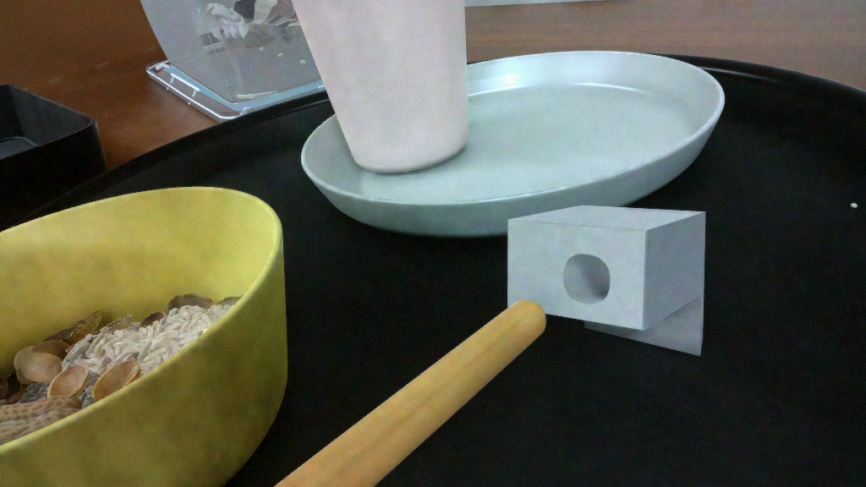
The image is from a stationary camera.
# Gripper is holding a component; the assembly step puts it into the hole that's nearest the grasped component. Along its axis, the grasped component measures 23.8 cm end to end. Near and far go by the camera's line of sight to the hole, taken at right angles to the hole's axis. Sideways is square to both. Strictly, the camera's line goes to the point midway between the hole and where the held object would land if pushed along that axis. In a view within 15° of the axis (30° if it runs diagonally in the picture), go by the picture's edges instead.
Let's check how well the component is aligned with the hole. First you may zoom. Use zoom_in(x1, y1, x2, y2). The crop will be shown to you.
zoom_in(420, 190, 650, 420)
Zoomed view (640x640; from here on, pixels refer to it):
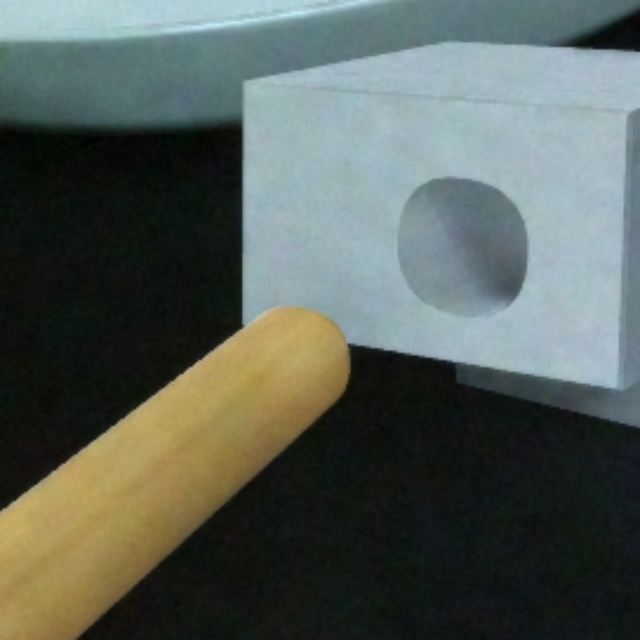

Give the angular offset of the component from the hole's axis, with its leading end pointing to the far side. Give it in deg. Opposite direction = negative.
-4.9

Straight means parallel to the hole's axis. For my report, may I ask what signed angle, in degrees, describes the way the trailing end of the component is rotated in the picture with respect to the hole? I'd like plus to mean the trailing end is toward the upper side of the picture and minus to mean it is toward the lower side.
-10.4°

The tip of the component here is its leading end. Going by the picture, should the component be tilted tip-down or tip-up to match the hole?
tip-down

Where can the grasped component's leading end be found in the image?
[310, 347]

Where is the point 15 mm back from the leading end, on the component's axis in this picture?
[186, 451]

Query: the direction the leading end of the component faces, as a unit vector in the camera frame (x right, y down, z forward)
[0.60, -0.33, 0.73]

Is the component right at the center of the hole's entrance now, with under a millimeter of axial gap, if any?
no

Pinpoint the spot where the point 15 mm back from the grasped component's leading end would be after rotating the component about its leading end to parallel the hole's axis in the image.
[181, 403]

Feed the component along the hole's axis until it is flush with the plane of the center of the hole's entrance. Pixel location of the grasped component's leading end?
[467, 280]

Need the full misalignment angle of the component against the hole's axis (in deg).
11.5
